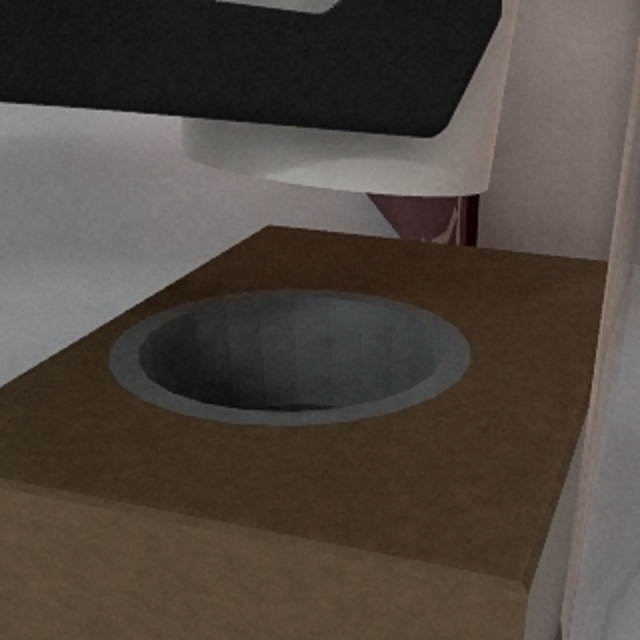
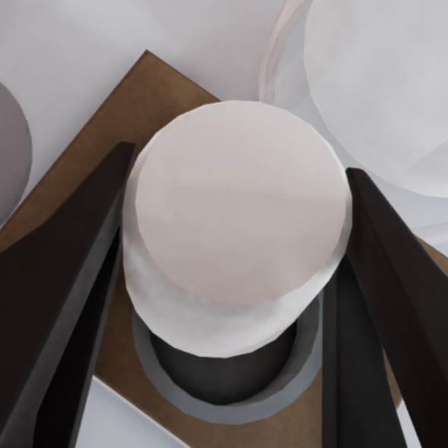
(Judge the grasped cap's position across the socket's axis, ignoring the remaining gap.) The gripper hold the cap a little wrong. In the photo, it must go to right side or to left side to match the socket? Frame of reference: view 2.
Right side
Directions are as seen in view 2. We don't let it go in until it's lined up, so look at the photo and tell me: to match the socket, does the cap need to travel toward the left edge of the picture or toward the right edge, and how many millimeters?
Toward the right edge, 6.5 mm
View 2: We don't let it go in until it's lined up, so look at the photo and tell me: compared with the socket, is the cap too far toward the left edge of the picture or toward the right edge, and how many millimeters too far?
Toward the left edge, 6.5 mm
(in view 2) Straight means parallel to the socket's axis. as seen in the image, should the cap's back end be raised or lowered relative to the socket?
it should be lowered.
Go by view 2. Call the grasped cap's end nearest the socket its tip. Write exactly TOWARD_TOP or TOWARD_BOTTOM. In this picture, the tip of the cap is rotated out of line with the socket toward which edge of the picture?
TOWARD_BOTTOM
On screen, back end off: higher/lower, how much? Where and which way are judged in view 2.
Higher, 7°
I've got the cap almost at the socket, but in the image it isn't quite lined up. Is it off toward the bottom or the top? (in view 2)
top
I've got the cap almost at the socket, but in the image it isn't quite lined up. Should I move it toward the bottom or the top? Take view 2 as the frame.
bottom
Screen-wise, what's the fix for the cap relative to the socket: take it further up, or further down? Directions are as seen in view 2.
Take it further down on the screen.
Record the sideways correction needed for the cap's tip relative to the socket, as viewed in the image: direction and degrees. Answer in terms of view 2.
Left, 4°
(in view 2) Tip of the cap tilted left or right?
Right
